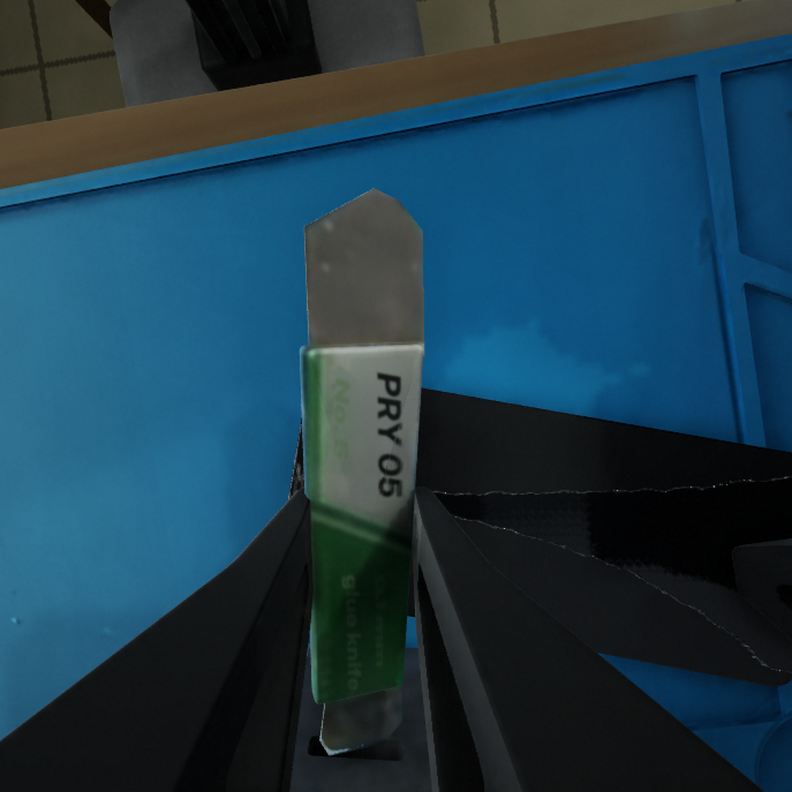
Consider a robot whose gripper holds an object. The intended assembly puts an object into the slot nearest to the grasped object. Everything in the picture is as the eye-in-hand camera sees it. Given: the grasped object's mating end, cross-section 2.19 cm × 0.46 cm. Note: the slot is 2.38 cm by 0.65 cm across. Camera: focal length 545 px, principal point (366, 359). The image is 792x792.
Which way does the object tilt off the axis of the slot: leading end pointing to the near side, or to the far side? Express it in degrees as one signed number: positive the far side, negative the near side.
+14

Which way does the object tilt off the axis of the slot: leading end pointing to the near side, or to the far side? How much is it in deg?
far side, 14 degrees

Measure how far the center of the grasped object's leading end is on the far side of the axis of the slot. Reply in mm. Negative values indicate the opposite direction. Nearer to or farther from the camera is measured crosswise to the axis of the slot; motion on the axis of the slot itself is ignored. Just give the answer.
-1.8

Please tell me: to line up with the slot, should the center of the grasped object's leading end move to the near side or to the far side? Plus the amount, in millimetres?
far side, 1.8 mm

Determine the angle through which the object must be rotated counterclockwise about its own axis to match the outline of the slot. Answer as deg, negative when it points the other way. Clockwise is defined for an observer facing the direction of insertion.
-22

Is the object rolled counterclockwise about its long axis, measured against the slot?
yes

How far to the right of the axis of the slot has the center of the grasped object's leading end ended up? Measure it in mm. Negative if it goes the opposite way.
+0.4

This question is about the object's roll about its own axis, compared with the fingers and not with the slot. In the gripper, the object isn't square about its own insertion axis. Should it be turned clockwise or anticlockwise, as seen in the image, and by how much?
clockwise, 19°

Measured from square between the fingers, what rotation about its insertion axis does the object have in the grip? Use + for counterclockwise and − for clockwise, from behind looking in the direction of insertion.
19°

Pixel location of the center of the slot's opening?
(357, 748)

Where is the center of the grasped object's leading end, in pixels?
(359, 750)

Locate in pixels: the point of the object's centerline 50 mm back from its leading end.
(363, 573)

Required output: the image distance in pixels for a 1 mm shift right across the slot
4.1

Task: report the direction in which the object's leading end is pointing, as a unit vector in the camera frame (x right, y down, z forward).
[-0.02, 0.96, 0.30]

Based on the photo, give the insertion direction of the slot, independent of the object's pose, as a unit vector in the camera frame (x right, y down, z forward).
[-0.02, 1.00, 0.05]

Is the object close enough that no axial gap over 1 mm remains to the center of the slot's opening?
yes

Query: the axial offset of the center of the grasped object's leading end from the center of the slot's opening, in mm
1.0 mm

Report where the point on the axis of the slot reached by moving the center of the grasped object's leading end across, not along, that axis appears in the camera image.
(357, 744)

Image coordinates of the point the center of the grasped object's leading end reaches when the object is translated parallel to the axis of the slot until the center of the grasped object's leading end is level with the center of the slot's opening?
(359, 754)

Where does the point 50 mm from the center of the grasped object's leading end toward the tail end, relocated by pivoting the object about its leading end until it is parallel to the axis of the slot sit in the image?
(363, 543)
